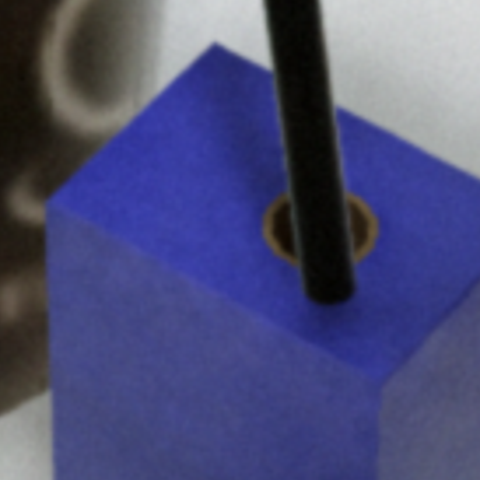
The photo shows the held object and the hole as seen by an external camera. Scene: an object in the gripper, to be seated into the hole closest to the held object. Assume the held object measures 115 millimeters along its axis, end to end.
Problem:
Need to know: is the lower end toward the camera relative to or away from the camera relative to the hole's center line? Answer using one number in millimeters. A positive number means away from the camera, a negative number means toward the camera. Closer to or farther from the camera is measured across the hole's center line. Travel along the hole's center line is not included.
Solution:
-8.4
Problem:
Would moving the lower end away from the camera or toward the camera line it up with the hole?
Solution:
away
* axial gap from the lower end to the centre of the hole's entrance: 2.4 mm
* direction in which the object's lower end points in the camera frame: [0.15, 0.82, 0.55]
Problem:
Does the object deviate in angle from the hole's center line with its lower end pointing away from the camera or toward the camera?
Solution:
toward
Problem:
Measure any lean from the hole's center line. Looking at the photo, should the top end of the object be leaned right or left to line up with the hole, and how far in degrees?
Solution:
Right, 7.0°
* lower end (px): [329, 286]
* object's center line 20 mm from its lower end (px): [303, 86]
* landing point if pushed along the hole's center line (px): [329, 307]
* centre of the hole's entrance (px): [320, 227]
